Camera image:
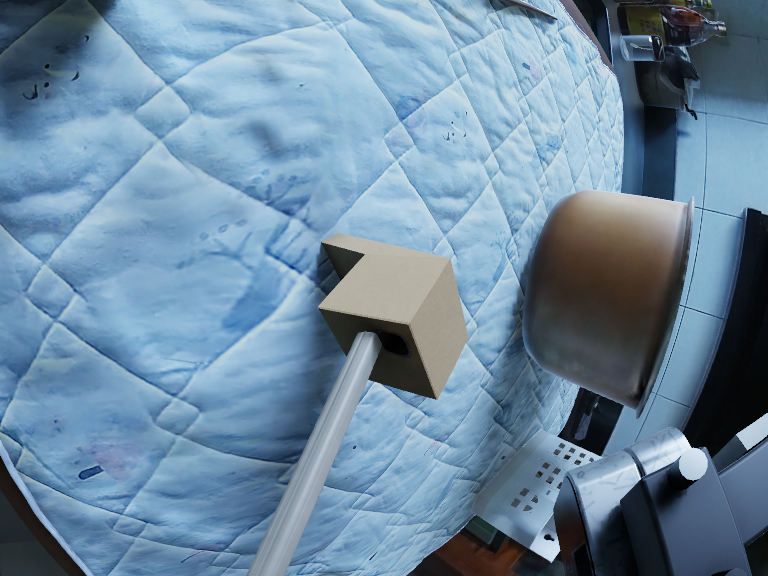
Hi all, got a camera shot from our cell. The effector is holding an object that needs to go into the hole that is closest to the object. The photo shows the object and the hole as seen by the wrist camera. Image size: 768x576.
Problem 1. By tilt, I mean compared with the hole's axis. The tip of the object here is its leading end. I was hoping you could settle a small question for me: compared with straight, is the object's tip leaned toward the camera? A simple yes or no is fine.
No
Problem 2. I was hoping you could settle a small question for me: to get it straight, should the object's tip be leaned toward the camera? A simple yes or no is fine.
Yes
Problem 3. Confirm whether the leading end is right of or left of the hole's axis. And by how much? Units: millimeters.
7 mm left
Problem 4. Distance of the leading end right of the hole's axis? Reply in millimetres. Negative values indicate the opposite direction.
-7
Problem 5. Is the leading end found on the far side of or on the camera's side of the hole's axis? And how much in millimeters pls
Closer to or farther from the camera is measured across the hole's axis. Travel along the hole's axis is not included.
2 mm to the far side
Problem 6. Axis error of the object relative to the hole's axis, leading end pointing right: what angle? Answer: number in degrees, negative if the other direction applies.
-10
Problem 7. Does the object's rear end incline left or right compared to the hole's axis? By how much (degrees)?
10 degrees right
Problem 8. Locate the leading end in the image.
[370, 337]
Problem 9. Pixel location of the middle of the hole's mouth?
[393, 343]
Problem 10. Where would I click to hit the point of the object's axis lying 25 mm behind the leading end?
[340, 407]
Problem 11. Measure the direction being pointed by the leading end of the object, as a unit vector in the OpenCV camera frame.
[0.31, -0.68, 0.67]
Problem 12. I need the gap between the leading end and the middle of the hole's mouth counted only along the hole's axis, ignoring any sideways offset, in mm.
1
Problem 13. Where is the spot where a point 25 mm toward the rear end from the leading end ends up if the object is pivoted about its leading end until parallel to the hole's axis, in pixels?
[324, 401]
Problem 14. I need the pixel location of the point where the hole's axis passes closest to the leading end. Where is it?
[390, 347]
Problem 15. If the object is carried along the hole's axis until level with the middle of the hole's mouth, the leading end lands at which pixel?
[372, 334]
